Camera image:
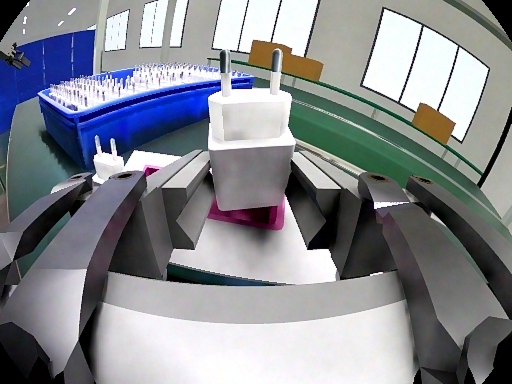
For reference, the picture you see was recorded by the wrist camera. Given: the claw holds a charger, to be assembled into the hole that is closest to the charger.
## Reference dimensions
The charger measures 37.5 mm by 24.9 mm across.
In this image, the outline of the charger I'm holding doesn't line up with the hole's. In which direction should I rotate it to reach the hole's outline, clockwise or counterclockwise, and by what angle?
Clockwise, 16°.

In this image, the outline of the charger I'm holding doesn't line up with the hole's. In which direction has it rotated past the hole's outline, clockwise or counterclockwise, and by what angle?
Counterclockwise, 16°.

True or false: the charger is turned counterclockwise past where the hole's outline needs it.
True

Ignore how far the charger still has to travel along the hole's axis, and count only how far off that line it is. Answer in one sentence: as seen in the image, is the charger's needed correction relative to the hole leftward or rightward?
Its needed correction is leftward.

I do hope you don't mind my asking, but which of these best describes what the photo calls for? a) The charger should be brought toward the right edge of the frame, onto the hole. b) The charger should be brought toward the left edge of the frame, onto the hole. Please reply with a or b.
b

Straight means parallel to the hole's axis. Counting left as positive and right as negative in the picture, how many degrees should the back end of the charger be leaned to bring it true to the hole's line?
-5°

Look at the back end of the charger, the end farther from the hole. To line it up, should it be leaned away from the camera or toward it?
Toward it

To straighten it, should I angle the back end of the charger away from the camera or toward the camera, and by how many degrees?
Toward the camera, 8 degrees

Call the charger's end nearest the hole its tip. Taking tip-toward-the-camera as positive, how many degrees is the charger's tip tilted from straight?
8 degrees

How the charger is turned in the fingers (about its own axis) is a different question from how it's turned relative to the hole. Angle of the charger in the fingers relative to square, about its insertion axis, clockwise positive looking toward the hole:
-8°

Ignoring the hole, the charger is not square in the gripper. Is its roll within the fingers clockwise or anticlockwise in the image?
Anticlockwise
